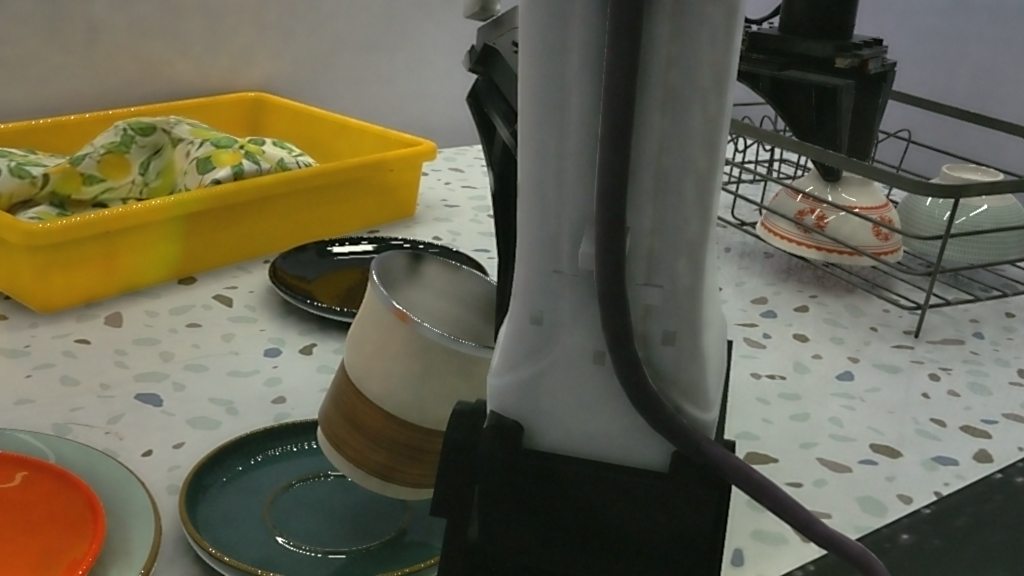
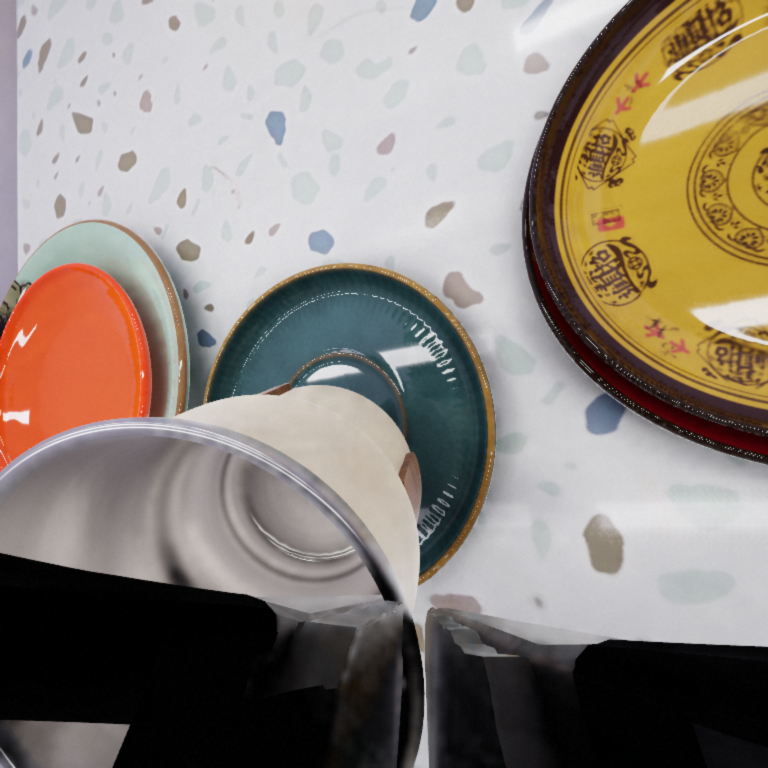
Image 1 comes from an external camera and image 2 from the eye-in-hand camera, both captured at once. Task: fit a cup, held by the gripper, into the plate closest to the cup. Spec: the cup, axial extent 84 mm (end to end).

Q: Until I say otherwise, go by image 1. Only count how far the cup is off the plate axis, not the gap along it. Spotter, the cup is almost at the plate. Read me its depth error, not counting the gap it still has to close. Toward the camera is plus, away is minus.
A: +7 mm
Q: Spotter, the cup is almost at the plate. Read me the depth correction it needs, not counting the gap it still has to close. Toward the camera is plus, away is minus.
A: -7 mm
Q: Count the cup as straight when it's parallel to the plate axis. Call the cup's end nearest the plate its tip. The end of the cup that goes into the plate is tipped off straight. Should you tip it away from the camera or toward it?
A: toward
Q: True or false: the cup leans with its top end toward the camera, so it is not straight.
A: True
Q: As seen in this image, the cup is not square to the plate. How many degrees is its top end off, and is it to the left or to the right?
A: 19 degrees, to the right
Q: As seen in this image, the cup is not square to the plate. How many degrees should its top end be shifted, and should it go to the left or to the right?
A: 19 degrees, to the left
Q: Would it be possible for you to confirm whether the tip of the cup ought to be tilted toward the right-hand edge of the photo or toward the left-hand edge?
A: It ought to be tilted toward the right-hand edge.
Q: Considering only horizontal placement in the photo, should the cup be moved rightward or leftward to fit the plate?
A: It should be moved leftward.
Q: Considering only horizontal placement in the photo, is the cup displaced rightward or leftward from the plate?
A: It's displaced rightward.
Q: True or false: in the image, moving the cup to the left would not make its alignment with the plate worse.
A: True
